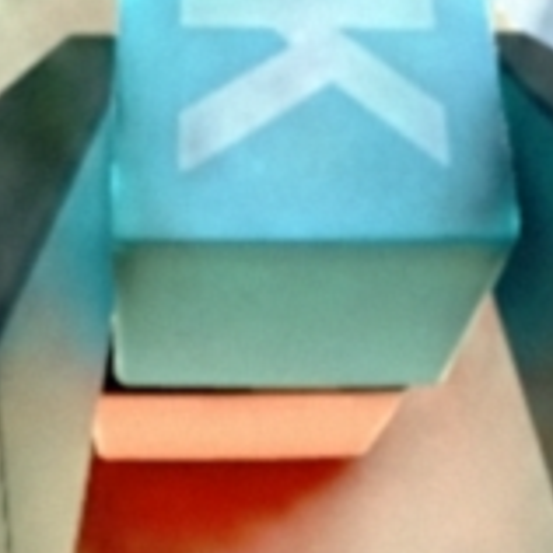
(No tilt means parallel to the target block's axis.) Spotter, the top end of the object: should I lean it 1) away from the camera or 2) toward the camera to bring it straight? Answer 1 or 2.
2
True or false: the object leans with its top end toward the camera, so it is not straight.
False
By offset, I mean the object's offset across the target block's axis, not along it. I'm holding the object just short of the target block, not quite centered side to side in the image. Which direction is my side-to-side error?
Rightward.
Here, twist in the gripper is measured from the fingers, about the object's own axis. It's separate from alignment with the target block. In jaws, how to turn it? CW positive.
-1.6°
